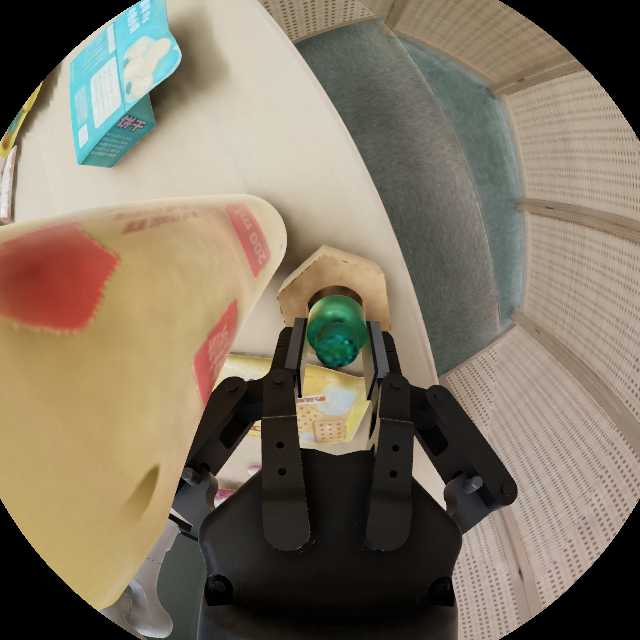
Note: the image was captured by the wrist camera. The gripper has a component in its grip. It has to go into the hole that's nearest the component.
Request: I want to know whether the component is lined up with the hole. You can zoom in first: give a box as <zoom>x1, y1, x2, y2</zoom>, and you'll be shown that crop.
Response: <zoom>270, 230, 390, 350</zoom>
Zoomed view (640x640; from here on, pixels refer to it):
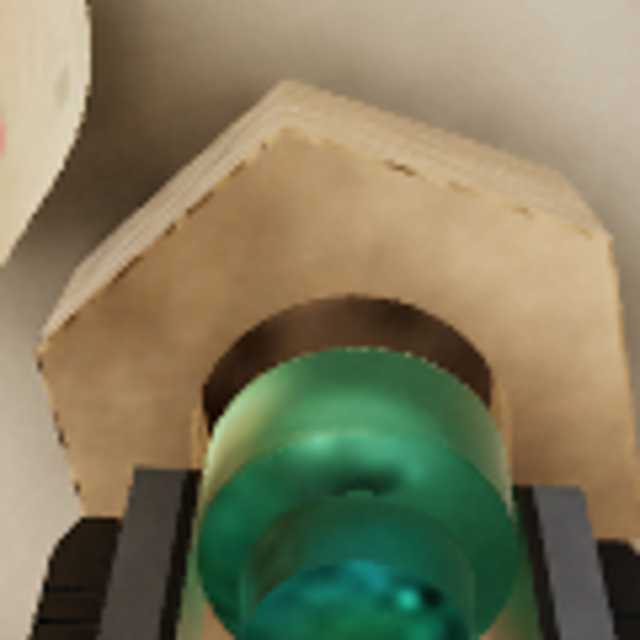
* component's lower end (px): (357, 474)
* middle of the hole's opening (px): (351, 448)
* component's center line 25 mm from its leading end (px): (355, 629)
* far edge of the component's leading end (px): (366, 591)
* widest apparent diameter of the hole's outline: 321 px
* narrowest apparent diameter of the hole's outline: 290 px
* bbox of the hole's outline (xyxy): [190, 295, 511, 587]
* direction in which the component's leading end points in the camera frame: [0.06, -0.56, 0.83]
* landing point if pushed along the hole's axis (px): (353, 433)
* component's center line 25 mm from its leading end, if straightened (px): (366, 597)
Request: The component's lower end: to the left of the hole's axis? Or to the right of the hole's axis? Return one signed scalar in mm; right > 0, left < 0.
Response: 0
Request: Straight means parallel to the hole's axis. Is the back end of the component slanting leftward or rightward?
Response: It slants leftward.
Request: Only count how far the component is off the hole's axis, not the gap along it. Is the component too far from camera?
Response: No
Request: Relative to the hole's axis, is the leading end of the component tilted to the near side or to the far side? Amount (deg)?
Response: near side, 8 degrees
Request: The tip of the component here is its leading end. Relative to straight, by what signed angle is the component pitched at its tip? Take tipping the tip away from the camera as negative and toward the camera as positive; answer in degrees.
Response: +8°
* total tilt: 8 degrees
